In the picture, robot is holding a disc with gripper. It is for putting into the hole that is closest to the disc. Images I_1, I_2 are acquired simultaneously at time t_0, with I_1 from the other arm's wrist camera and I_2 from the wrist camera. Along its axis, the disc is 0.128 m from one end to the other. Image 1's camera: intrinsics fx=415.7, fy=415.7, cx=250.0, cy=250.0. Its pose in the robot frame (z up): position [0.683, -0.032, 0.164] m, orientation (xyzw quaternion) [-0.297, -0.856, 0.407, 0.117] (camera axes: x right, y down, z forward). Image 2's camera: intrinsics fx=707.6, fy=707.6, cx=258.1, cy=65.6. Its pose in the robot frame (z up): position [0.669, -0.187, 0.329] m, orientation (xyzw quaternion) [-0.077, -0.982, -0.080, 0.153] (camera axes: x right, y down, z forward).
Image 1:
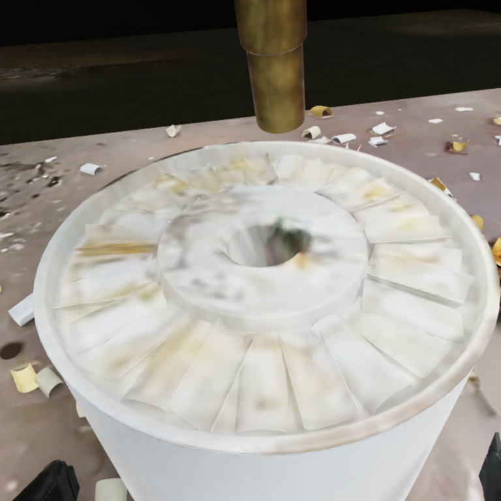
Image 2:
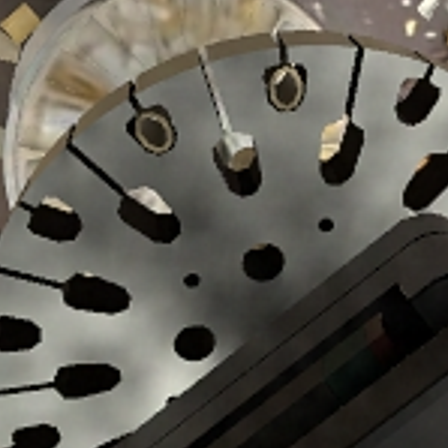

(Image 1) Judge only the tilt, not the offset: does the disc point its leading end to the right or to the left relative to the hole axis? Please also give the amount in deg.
5 degrees right

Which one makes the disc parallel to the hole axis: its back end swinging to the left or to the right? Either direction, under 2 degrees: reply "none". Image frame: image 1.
right

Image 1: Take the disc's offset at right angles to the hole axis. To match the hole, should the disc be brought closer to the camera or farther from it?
Closer

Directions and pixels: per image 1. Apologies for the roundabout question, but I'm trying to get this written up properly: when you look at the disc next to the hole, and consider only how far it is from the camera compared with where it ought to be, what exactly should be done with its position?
Move it closer to the camera

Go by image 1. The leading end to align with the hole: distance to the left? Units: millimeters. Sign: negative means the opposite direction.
6

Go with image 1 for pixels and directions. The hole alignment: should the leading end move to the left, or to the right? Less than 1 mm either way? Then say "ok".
left

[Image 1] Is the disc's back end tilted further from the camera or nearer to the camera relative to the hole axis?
nearer

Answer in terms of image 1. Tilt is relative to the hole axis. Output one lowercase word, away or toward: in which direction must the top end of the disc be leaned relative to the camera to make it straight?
away
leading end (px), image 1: [280, 119]
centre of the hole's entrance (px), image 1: [261, 238]
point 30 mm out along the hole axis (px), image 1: [258, 149]
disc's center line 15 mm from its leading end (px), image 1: [275, 66]
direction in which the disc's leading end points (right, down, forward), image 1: [0.13, 0.61, 0.78]
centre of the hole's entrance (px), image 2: [196, 151]
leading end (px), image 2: [249, 165]
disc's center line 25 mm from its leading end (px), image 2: [259, 200]
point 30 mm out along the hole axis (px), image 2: [217, 174]
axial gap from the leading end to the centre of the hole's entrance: 35 mm
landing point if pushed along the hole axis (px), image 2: [221, 140]
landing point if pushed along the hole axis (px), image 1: [280, 223]

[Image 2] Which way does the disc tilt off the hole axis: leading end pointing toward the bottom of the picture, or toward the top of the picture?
up

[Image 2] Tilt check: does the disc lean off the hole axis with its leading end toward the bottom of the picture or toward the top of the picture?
up
